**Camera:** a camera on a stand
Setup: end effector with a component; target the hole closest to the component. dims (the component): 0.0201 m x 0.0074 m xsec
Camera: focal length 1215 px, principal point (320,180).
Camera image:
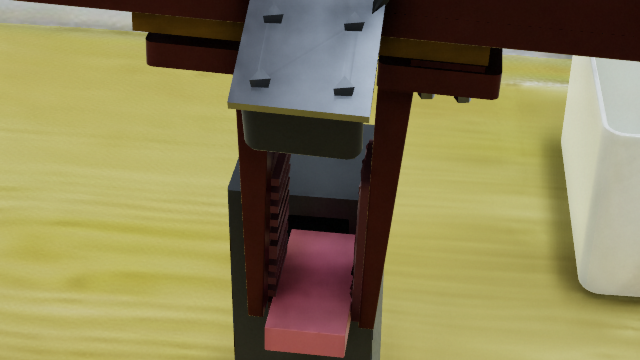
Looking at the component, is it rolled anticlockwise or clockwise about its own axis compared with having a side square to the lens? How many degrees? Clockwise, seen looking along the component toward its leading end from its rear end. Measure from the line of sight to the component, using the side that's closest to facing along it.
9 degrees anticlockwise
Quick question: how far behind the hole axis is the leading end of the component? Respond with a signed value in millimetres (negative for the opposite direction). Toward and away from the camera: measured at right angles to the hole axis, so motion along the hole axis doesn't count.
+0.9
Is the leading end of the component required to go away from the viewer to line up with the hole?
No
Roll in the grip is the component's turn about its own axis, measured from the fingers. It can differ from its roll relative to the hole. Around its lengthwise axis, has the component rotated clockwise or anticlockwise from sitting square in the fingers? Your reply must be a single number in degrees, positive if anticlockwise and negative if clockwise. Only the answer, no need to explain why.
+2
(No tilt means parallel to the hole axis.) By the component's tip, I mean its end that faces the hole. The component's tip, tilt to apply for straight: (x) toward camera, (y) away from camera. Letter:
x
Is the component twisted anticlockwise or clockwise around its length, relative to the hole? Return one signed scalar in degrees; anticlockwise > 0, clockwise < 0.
-1
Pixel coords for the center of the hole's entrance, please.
(305,233)
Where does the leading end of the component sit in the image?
(326,242)
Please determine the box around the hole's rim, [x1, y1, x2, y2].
[261, 212, 349, 254]
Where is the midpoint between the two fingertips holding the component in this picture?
(316,293)
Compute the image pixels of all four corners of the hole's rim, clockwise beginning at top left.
(261,212), (349,219), (348,254), (262,247)
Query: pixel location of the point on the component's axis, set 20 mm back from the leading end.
(317,284)
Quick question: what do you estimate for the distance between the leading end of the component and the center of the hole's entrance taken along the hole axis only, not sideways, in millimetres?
0.6
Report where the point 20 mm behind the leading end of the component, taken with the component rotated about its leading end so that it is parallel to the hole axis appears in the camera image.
(317,286)
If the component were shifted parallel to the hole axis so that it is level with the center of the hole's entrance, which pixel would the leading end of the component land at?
(327,241)
